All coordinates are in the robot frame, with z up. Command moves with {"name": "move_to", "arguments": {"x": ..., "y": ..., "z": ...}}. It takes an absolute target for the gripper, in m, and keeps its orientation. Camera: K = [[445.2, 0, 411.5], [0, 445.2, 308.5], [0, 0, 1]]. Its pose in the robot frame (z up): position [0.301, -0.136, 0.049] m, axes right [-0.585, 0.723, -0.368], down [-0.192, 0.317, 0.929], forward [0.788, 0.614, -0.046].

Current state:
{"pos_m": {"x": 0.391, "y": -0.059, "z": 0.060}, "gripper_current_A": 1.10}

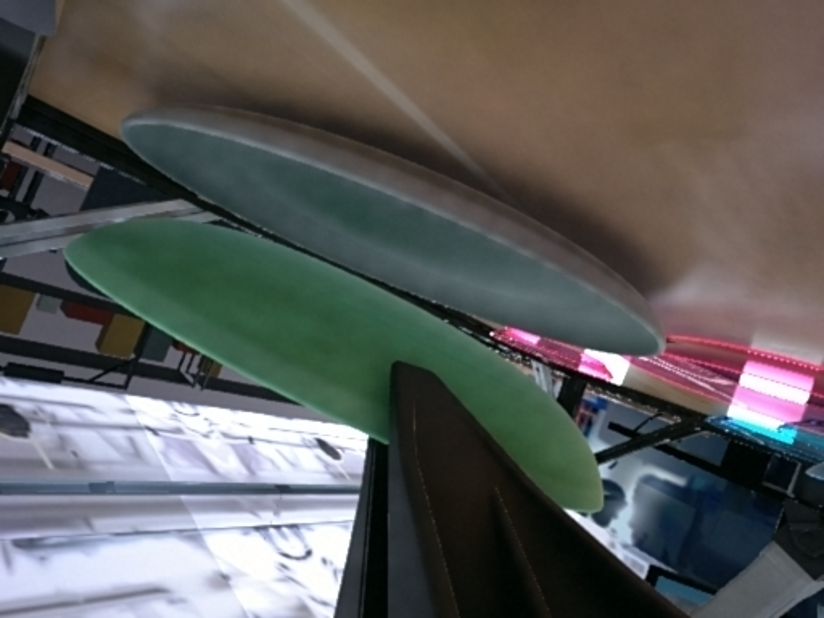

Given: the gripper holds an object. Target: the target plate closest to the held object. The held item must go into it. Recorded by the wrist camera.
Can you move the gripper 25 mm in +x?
{"name": "move_to", "arguments": {"x": 0.416, "y": -0.059, "z": 0.060}}
